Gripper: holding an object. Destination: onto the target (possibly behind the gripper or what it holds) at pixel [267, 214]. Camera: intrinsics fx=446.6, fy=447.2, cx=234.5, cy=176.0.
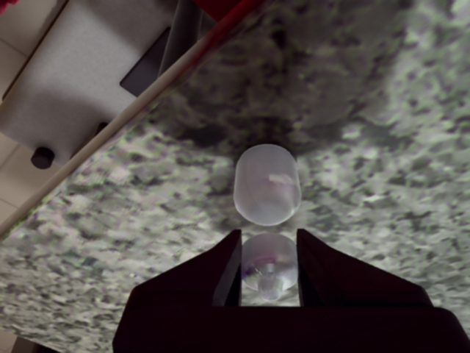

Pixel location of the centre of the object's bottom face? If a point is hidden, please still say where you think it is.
[269, 249]

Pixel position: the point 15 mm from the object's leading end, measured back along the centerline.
[270, 282]

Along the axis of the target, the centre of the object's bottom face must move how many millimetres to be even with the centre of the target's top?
17.2 mm

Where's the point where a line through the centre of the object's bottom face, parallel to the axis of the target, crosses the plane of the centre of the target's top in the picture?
[267, 216]

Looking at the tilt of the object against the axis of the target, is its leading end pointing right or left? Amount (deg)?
0°

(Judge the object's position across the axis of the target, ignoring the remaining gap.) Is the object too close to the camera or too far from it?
Too far
